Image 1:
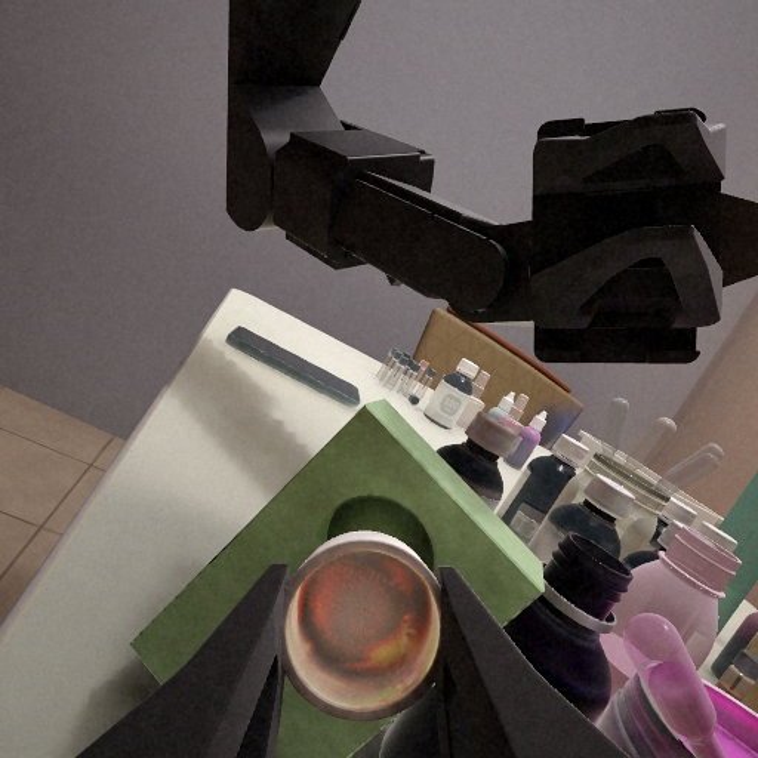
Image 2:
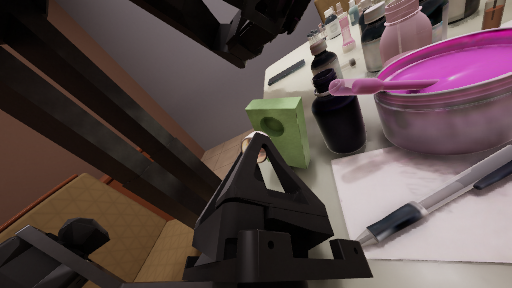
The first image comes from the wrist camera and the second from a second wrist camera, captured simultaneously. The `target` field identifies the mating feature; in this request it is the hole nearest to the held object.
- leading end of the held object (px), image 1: [363, 602]
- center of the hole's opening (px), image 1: [372, 556]
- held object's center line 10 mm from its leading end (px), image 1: [363, 618]
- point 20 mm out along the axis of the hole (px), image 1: [349, 585]
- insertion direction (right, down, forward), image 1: [0.25, -0.03, 0.97]
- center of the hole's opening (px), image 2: [271, 127]
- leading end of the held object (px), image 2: [260, 142]
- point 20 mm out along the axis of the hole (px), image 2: [264, 138]
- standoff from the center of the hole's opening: 33 mm
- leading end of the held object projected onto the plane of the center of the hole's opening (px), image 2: [272, 123]
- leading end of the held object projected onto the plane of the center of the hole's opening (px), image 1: [399, 549]
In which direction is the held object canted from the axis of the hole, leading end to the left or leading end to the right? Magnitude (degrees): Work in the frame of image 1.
left, 15 degrees
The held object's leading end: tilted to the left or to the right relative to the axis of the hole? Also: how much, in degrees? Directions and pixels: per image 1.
left, 15 degrees
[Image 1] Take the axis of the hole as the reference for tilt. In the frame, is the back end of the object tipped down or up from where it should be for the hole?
up
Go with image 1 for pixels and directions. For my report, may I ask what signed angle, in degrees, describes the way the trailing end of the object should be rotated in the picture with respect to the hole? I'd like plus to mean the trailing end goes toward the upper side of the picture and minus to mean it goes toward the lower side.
-7°
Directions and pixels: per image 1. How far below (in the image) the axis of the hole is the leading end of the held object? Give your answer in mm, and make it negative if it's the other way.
-2
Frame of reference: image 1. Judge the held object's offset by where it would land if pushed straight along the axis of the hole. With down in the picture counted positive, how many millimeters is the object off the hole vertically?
-2 mm
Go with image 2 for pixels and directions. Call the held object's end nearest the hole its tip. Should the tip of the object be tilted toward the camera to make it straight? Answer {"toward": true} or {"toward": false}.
{"toward": true}
